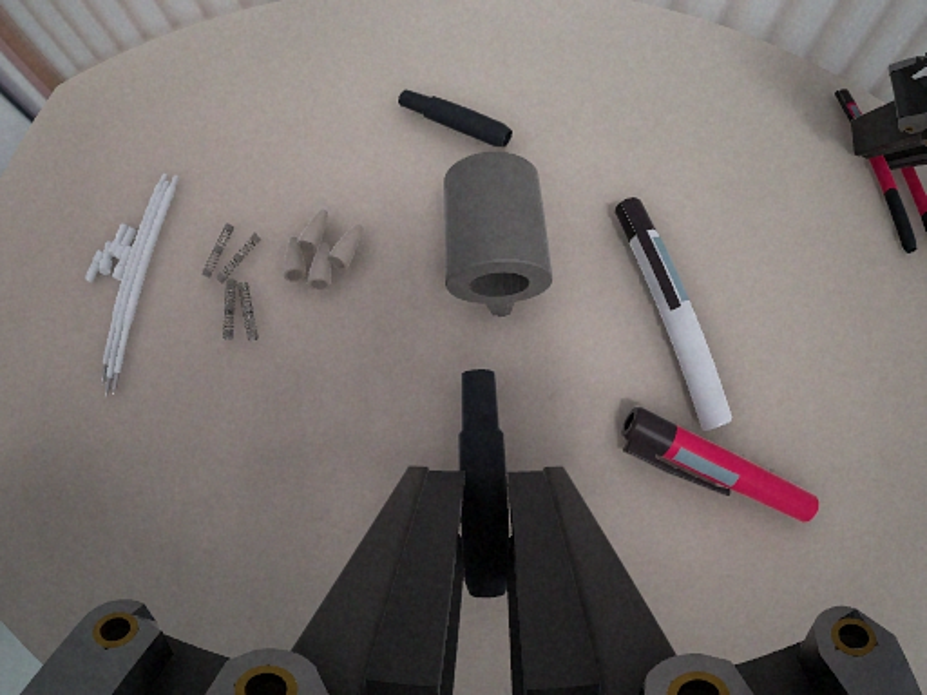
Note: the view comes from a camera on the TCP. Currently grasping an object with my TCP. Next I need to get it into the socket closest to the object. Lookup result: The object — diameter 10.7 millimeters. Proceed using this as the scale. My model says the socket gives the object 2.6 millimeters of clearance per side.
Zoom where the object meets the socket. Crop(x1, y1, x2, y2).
crop(230, 240, 620, 630)
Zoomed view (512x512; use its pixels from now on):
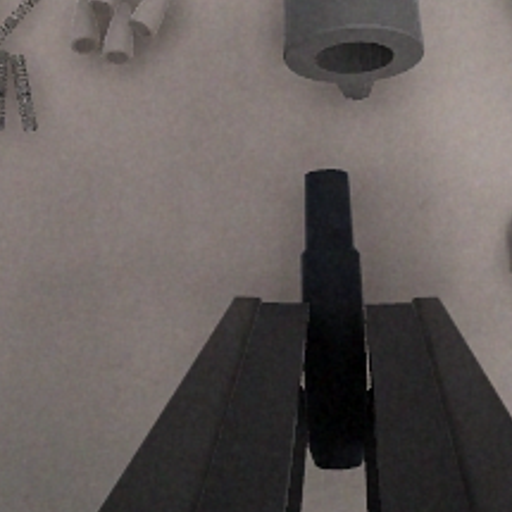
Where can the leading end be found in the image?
[326, 175]
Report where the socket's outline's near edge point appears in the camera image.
[354, 41]
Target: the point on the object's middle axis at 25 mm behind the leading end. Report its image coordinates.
[332, 318]
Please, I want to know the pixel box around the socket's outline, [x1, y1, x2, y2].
[314, 41, 394, 73]
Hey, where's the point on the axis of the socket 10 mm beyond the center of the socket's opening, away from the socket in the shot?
[357, 106]
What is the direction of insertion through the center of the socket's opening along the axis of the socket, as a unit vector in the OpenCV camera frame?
[-0.03, -0.97, 0.25]
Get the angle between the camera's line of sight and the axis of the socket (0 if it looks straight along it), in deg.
67.0
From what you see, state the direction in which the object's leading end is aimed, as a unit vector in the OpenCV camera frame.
[-0.04, -0.95, 0.32]
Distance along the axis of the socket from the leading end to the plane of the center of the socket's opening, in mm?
24 mm
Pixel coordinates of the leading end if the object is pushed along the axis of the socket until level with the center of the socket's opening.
[320, 48]
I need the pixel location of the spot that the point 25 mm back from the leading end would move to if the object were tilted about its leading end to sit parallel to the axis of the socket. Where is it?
[331, 317]
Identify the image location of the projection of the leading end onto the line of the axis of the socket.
[362, 179]
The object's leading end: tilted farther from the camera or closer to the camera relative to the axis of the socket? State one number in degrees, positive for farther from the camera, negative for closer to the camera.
4.1
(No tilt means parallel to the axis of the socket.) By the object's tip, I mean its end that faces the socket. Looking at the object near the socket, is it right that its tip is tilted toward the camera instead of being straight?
No
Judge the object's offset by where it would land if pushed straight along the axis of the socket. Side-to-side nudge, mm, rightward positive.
6 mm
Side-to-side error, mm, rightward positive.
-6 mm
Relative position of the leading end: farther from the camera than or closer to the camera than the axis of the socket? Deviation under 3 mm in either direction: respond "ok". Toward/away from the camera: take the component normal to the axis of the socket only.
Closer
